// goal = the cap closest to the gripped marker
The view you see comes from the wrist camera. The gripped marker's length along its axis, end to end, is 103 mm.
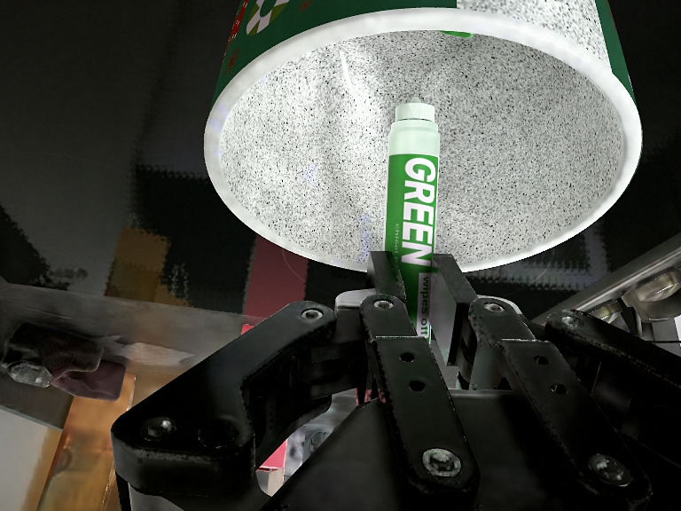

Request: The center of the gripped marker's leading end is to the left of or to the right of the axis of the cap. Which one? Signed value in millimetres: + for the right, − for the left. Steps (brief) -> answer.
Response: Leading end at (415, 97), cap at (449, 30)
Gap along the axis ≈ 23.2 mm
Pushed straight in, it lands at (436, 27)
Its miss has a component of 13.2 px to the left
Scale that way ≈ 3.01 px/mm
Offset = 13.2 / 3.01 = 4.4 mm
Final answer: -4.4
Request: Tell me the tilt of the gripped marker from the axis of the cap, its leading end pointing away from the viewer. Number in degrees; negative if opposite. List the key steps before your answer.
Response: If it were straight, the gripped marker would be seen about 87° from end-on
It's seen about 74° from end-on
Its tail end leans 87 - 74 = 13° toward the viewer, so its leading end points away from the viewer
Final answer: +13
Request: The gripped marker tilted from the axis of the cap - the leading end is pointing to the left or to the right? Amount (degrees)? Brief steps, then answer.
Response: Leading end at (415, 97)
50 mm back along its center line: (408, 241)
If it were straight, that would be at (374, 233)
The difference has a component of 34.6 px to the right
At about 2.78 px/mm, that's 34.6 / 2.78 = 12.4 mm
Its tail end leans asin(12.4 / 50) = 14° that way, so its leading end points to the left
Final answer: Left, 14 degrees
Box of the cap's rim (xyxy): [428, 22, 471, 37]
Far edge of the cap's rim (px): (448, 34)
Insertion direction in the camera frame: [0.27, -0.93, -0.27]
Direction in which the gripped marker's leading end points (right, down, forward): [0.04, -1.00, -0.03]
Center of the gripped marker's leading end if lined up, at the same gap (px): (428, 100)
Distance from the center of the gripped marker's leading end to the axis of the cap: 4.5 mm
